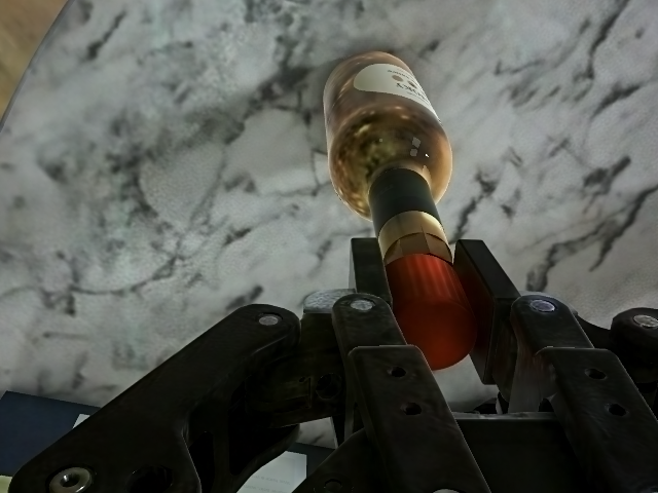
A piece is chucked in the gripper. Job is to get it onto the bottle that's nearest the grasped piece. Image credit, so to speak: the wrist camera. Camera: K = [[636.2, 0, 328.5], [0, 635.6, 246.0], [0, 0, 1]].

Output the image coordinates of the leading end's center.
(416, 290)
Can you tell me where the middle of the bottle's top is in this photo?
(423, 282)
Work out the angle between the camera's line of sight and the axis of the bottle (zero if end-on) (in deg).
34
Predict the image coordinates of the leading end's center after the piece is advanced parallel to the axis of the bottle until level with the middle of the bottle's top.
(411, 271)
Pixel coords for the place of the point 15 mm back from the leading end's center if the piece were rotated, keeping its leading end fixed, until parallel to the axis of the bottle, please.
(424, 324)
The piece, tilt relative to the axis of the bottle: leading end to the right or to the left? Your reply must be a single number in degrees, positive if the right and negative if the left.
-1
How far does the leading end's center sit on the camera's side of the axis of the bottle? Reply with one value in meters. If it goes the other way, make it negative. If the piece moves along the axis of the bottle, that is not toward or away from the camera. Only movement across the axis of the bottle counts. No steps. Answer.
+0.005
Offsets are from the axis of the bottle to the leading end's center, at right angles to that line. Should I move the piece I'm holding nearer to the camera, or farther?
I should move it farther.
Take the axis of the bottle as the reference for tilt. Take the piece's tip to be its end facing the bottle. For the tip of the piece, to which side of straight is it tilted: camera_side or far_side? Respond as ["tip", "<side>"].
["tip", "camera_side"]
